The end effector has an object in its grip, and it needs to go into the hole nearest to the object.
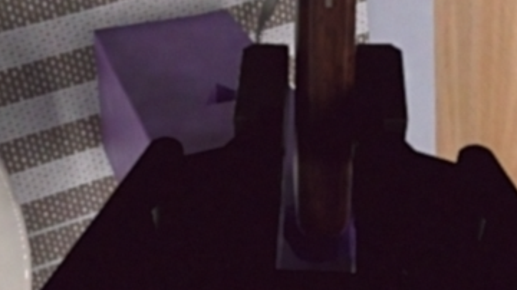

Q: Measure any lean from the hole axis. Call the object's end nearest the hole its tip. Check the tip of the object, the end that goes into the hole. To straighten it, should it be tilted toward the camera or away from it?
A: Toward the camera

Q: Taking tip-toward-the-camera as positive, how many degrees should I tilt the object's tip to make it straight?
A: 11 degrees

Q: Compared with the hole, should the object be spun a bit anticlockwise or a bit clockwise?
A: anticlockwise

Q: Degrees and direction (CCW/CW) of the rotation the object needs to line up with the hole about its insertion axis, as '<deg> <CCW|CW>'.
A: 19 CCW

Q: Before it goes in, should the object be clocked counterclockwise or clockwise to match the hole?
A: counterclockwise

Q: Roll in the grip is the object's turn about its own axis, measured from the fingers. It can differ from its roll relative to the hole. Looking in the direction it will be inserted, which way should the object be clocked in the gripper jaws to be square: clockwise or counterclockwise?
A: Clockwise
